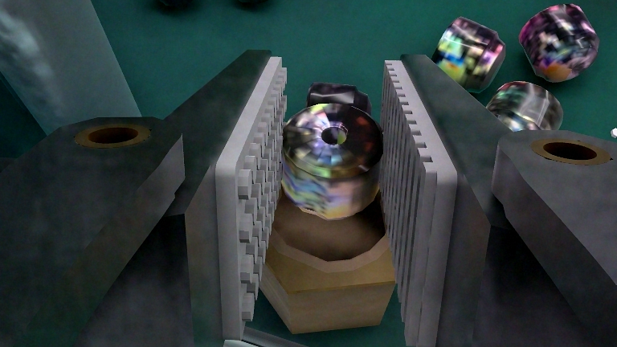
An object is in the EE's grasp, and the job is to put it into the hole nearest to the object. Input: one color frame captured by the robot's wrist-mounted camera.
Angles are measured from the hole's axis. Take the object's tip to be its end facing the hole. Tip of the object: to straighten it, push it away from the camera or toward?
Away

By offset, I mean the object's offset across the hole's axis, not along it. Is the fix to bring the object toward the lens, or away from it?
Toward the lens, 0.7 mm.

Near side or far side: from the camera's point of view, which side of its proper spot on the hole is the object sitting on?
Far side

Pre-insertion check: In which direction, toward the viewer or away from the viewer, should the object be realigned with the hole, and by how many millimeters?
Toward the viewer, 0.7 mm
